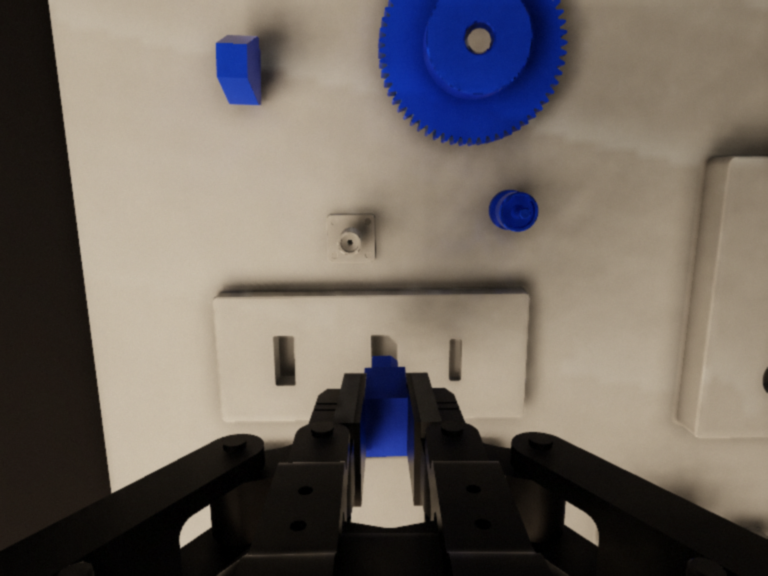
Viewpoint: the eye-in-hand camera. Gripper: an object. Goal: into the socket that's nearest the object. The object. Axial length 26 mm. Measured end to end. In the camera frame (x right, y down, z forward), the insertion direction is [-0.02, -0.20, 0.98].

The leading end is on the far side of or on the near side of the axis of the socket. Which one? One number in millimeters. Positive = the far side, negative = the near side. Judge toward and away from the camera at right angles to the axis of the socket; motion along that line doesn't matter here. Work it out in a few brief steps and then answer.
Leading end at [385, 376], socket at [384, 359]
Gap along the axis ≈ 22.6 mm
Pushed straight in, it lands at [383, 354]
Its miss has a component of 4.8 px to the near side
Scale that way ≈ 2.53 px/mm
Offset = 4.8 / 2.53 = 1.9 mm
=> -1.9
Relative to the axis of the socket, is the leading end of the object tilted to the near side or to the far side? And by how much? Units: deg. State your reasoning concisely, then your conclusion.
If it were straight, the object would be seen about 22° from end-on
It's seen about 34° from end-on
Its tail end leans 34 - 22 = 12° to the far side, so its leading end points to the near side
=> Near side, 12 deg
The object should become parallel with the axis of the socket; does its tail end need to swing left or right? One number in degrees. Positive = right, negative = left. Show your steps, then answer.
Leading end at [385, 376]
20 mm back along its center line: [386, 415]
If it were straight, that would be at [387, 402]
The difference has a component of 1.9 px left
At about 3.37 px/mm, that's 1.9 / 3.37 = 0.6 mm
Its tail end leans asin(0.6 / 20) = 2° that way, so its leading end points right
=> 2
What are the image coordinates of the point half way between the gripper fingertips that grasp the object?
[386, 412]
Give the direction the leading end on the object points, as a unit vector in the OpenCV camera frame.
[-0.01, -0.42, 0.91]
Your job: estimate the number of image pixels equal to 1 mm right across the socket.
2.7
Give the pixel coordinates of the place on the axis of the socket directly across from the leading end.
[386, 382]
